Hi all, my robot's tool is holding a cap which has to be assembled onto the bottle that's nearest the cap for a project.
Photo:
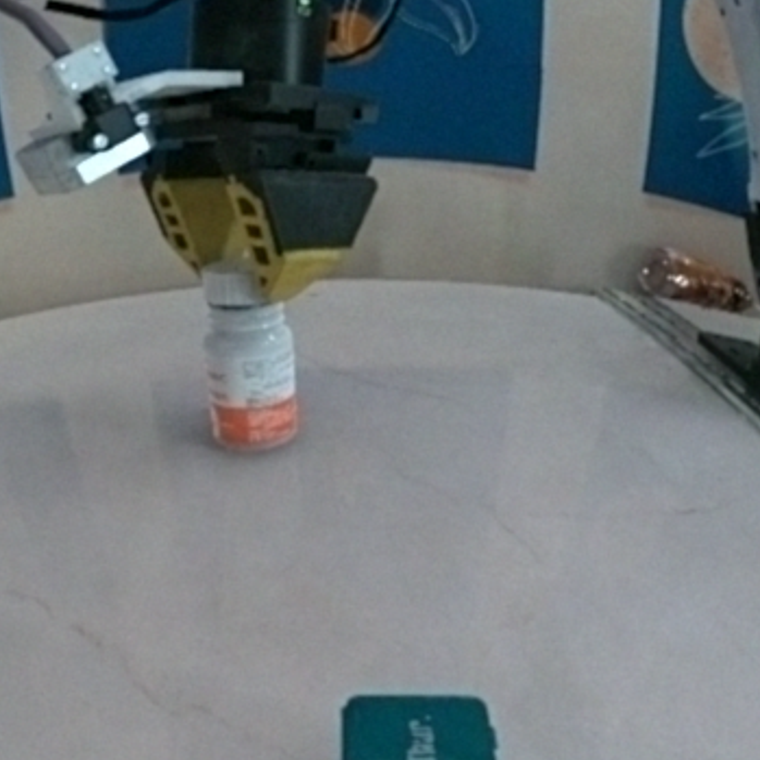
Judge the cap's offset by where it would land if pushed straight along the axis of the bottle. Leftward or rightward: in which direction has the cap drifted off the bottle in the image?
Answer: Rightward
